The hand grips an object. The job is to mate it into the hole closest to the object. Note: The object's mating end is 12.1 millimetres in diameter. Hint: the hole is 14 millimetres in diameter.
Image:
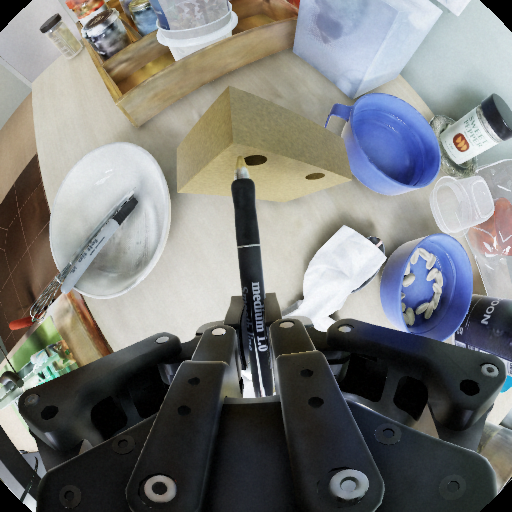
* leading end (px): x=240, y=156
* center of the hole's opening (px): x=254, y=160
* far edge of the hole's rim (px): x=254, y=165
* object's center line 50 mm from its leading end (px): x=249, y=253
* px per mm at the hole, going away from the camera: 0.8
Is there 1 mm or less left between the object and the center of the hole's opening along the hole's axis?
yes
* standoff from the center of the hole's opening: 0.2 mm
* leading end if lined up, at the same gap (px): x=254, y=160
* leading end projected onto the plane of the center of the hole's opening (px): x=240, y=156
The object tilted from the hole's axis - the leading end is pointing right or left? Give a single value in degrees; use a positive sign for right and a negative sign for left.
0
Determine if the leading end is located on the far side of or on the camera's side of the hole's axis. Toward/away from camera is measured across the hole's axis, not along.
camera's side
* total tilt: 1°
